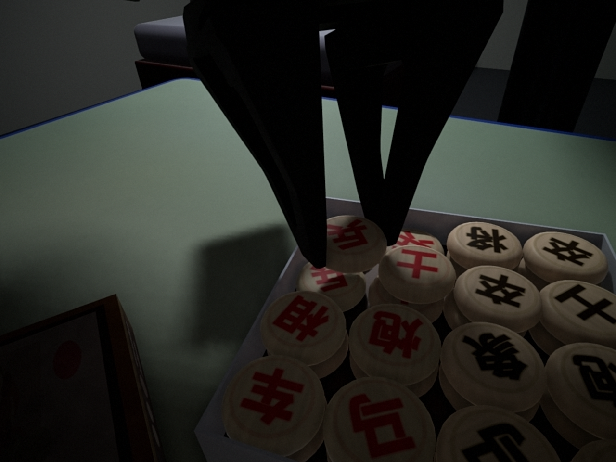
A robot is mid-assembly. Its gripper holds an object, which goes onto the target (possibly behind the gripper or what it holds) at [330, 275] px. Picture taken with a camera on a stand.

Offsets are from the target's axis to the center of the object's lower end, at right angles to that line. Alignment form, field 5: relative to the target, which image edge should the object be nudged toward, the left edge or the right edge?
Left edge
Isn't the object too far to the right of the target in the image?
Yes
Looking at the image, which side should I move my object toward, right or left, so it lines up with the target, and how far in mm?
Left, 6.2 mm
